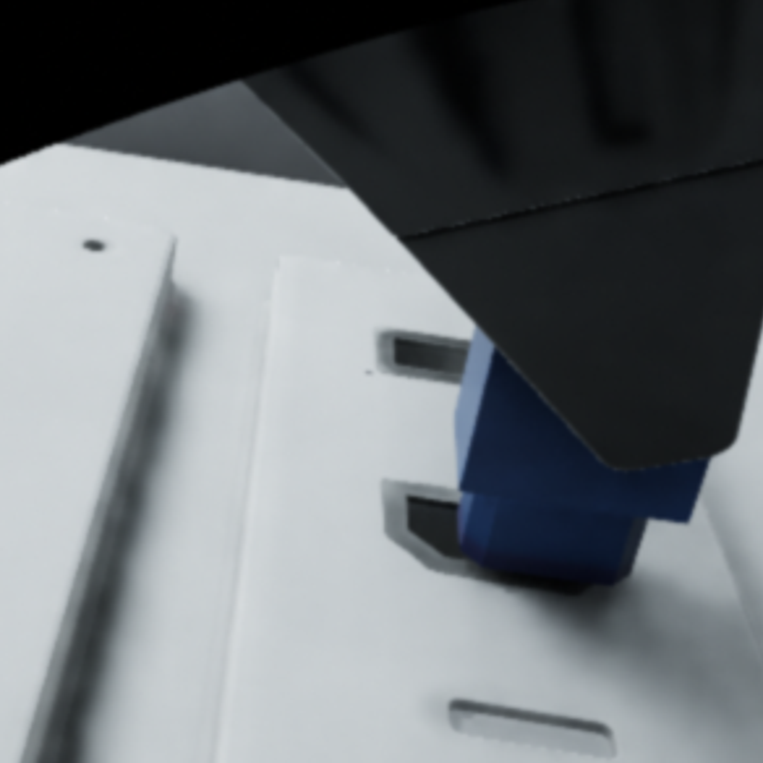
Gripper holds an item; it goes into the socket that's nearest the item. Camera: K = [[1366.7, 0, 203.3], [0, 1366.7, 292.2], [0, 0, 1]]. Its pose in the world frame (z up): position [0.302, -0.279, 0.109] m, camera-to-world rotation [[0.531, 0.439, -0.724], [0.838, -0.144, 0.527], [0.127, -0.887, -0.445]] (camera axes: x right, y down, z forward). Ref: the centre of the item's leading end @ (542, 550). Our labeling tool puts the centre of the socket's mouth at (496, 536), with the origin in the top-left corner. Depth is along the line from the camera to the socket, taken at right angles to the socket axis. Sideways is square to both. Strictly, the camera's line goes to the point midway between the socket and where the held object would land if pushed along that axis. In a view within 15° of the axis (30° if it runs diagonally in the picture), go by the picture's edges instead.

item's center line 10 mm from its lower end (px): (565, 470)
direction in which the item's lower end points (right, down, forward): [-0.09, 0.86, 0.51]
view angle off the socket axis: 56°
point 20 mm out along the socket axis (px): (543, 368)
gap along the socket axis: 2 mm
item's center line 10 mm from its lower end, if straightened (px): (567, 466)
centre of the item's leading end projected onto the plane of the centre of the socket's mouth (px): (539, 562)
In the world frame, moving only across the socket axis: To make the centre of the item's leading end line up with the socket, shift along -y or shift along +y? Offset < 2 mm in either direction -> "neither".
neither
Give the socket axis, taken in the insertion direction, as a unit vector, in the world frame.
[0.00, 0.00, -1.00]
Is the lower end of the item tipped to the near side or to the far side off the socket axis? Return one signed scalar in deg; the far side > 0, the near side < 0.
4
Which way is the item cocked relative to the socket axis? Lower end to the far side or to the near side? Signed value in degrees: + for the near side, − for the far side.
-4
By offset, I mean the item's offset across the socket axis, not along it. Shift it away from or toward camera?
Away
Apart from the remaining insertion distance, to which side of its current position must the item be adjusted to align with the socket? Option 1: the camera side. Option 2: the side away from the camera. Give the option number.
2
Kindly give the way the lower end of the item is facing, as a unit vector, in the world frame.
[-0.04, 0.06, -1.00]
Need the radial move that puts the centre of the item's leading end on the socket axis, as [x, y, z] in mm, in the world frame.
[-5.0, -1.2, 0.0]
